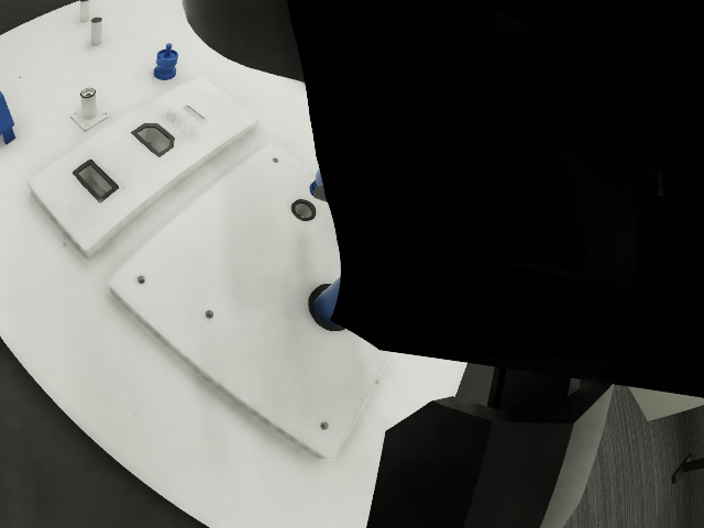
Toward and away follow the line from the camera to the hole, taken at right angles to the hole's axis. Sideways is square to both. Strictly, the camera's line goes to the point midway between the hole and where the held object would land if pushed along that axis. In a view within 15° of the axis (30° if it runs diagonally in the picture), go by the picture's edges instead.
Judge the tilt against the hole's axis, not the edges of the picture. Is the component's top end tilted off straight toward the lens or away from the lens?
Toward the lens, 26 degrees.
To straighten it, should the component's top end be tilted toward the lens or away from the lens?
Away from the lens, 26 degrees.
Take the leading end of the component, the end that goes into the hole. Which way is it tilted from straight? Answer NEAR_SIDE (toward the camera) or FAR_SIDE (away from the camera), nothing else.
FAR_SIDE
